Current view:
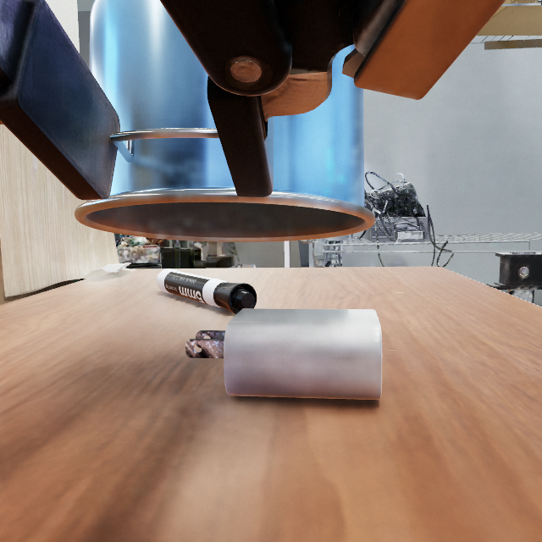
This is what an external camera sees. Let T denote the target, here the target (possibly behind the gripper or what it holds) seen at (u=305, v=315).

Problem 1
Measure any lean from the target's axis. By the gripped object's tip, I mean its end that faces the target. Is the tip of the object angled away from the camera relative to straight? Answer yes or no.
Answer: no
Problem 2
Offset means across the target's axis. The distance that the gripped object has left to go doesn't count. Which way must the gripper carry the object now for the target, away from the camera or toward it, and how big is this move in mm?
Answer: Toward the camera, 7.7 mm.
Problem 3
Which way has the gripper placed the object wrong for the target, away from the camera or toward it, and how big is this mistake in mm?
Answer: Away from the camera, 7.7 mm.
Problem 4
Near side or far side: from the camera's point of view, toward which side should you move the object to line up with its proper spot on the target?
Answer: Near side
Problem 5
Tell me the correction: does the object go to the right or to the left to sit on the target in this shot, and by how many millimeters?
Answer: To the right, 25.0 millimeters
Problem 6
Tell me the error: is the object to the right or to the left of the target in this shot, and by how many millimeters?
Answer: To the left, 25.0 millimeters
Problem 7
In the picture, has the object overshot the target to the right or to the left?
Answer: It has overshot to the left.
